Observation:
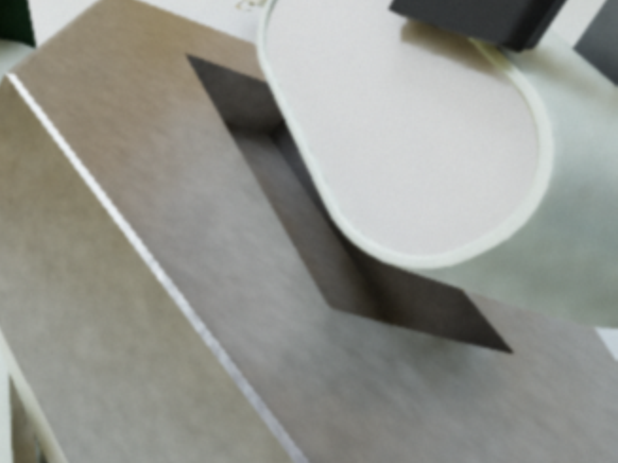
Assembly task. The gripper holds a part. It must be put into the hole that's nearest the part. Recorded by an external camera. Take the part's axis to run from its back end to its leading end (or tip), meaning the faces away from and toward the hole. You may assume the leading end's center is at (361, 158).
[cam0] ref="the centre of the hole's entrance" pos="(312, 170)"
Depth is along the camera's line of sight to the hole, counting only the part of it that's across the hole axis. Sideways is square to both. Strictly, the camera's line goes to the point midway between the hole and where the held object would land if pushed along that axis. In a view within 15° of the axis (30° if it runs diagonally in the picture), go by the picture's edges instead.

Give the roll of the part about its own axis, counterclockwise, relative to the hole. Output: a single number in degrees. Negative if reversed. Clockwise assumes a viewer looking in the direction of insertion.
-1

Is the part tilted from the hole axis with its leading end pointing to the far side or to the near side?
Far side

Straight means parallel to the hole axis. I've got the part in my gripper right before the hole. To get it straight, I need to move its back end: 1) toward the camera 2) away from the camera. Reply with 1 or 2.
2

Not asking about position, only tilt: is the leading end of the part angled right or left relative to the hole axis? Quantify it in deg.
Left, 8 degrees
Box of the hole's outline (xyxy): [183, 52, 516, 356]
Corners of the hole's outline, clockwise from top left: (183, 52), (303, 95), (516, 356), (330, 309)
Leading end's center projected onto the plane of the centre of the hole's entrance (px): (337, 182)
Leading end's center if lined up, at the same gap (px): (336, 145)
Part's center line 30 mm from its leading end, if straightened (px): (466, 54)
